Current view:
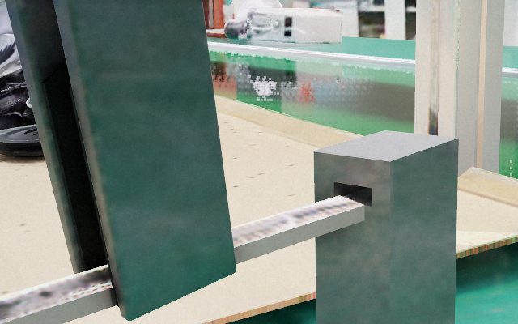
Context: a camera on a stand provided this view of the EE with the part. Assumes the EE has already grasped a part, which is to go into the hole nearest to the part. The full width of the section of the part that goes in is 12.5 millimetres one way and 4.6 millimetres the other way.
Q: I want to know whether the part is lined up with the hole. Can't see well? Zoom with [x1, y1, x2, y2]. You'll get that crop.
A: [220, 100, 410, 290]
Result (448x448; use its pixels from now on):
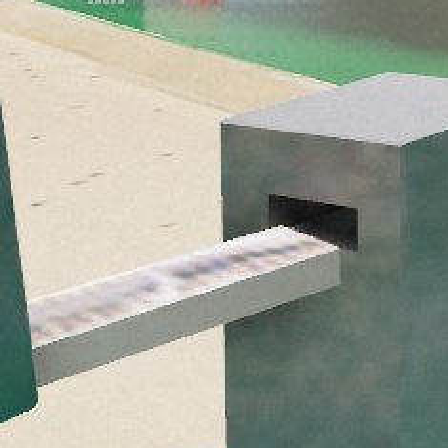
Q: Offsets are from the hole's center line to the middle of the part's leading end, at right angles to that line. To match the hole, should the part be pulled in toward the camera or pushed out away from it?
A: Pushed out
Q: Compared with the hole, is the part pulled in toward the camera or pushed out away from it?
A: Pulled in
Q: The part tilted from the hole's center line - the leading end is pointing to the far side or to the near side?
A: near side
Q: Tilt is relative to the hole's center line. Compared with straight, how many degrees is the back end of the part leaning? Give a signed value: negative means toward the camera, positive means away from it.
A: +13°
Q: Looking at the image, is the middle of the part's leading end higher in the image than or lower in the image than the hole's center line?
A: lower
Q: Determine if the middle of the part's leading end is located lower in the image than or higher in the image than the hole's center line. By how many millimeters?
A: 3.6 mm lower
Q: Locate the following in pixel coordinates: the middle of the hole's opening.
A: [312, 222]
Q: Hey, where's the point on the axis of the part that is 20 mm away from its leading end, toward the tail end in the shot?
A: [190, 291]
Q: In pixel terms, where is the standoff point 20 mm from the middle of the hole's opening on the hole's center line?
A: [215, 258]
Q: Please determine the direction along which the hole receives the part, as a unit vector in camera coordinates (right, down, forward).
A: [0.65, -0.18, 0.74]
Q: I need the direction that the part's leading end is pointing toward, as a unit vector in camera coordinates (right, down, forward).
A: [0.80, -0.20, 0.57]
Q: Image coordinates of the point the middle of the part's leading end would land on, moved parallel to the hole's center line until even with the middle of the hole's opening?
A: [327, 247]
